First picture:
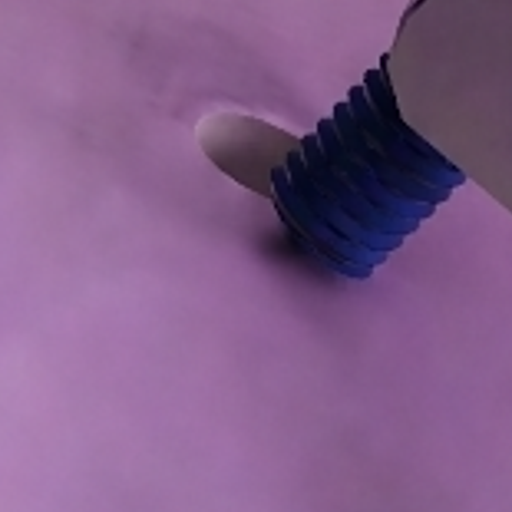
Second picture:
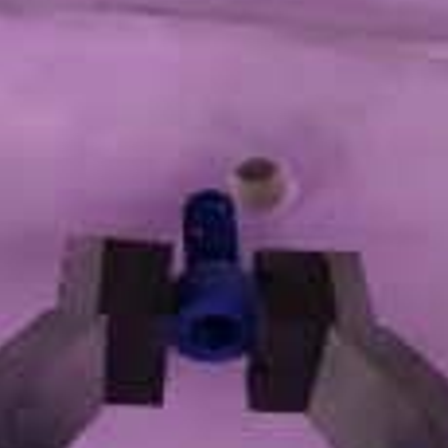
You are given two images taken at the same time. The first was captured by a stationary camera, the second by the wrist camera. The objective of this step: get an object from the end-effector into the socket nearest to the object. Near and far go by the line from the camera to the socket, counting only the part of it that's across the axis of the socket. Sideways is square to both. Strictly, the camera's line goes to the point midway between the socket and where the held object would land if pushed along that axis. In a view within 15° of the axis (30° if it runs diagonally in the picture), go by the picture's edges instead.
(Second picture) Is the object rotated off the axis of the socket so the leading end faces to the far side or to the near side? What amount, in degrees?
16° to the near side

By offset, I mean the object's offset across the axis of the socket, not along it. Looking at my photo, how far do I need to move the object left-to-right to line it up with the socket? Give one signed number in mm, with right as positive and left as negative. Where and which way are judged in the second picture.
+8.3 mm

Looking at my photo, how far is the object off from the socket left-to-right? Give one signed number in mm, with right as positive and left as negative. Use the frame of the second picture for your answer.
-8.3 mm

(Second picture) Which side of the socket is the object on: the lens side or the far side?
the far side

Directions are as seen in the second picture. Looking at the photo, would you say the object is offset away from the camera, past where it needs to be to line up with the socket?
Yes

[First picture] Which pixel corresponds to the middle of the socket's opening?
(268, 157)

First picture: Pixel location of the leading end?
(318, 225)

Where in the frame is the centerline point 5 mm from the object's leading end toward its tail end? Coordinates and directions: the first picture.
(378, 165)

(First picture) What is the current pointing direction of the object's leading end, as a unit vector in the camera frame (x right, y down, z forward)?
[-0.58, 0.61, 0.54]

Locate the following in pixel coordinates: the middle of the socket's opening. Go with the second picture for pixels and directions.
(259, 184)

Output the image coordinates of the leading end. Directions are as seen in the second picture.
(208, 208)

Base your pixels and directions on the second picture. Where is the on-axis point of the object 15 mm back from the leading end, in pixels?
(210, 271)

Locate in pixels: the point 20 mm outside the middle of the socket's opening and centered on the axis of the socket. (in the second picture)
(268, 235)

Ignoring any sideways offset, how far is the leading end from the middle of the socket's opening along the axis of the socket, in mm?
1.3 mm

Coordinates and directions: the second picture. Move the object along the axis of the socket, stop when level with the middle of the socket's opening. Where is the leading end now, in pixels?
(208, 205)

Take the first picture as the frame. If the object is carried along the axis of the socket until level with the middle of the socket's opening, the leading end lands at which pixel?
(307, 244)
